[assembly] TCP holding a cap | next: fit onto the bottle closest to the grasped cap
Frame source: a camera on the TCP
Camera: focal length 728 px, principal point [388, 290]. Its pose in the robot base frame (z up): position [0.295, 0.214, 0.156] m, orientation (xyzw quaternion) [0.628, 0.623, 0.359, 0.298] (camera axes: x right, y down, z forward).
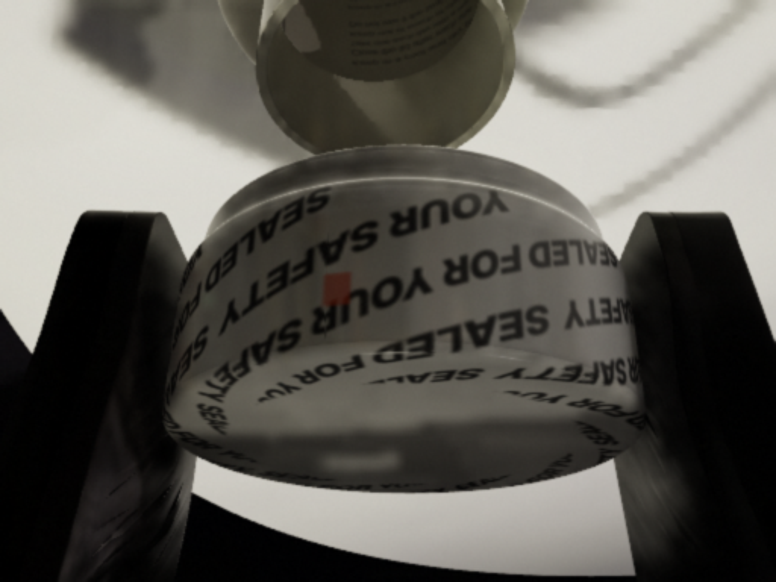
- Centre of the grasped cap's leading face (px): [402, 266]
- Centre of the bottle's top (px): [386, 78]
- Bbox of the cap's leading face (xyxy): [205, 141, 602, 343]
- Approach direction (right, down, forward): [-0.08, -0.82, 0.56]
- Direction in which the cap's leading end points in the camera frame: [0.01, -0.89, 0.46]
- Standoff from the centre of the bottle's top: 32.9 mm
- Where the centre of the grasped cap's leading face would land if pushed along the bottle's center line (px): [378, 48]
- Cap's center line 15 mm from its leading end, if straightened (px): [419, 409]

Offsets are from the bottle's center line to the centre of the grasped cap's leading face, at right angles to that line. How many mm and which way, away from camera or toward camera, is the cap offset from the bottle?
4.7 mm toward the camera.

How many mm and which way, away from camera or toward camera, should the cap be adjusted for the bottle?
4.7 mm away from the camera.

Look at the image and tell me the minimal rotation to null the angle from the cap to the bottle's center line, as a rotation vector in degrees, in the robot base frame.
[-5, -7, 0]

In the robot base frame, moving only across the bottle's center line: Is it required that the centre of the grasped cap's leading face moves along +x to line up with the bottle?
Yes

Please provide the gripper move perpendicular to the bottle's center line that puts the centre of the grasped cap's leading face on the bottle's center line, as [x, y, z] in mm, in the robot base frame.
[4.6, 1.2, 0.0]

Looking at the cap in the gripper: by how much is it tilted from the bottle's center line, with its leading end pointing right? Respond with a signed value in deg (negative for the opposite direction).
6

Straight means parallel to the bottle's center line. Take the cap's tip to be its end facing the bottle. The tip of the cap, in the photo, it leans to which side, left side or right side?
right

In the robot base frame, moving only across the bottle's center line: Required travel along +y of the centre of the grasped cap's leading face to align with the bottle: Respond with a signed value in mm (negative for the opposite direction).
1.2

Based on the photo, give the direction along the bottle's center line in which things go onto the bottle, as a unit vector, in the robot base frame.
[0.00, 0.00, -1.00]

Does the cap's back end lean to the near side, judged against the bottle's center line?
No

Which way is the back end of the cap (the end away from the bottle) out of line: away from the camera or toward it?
Away from the camera
